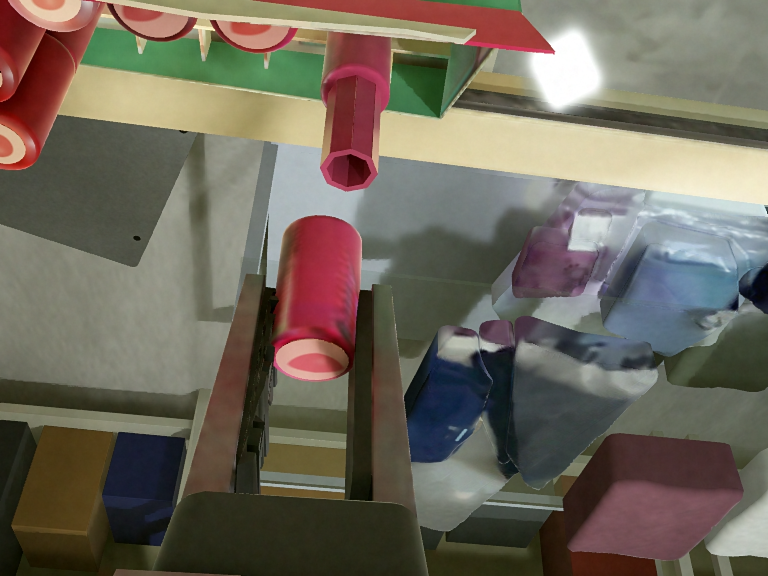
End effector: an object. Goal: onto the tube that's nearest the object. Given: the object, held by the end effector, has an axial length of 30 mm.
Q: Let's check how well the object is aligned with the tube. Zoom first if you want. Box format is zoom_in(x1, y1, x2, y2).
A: zoom_in(230, 80, 520, 370)
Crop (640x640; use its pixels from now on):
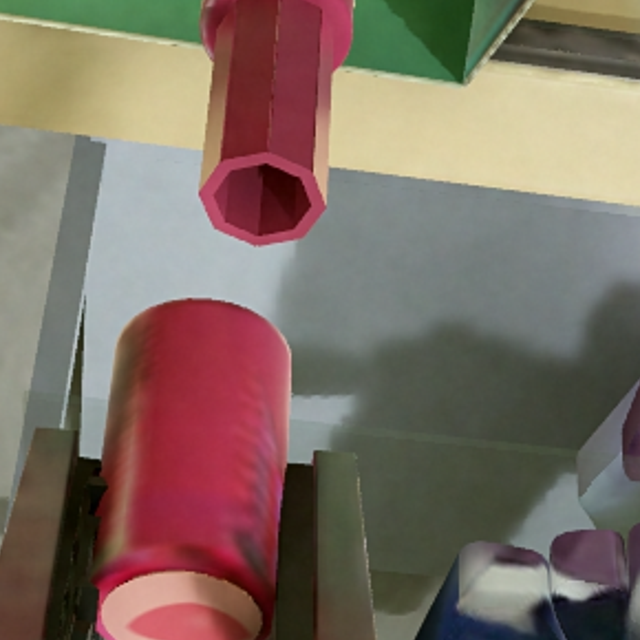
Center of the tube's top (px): (262, 200)
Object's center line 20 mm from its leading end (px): (189, 523)
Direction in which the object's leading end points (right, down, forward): [0.02, -0.78, 0.62]
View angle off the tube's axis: 43°
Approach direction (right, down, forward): [0.03, -0.77, 0.64]
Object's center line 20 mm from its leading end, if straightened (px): (186, 521)
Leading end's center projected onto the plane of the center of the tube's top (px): (216, 225)
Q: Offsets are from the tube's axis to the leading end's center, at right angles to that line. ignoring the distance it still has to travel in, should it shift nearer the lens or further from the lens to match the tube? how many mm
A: nearer the lens, 4 mm
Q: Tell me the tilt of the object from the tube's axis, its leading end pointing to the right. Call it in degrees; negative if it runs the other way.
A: -1
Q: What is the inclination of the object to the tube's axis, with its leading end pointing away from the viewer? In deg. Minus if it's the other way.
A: -1
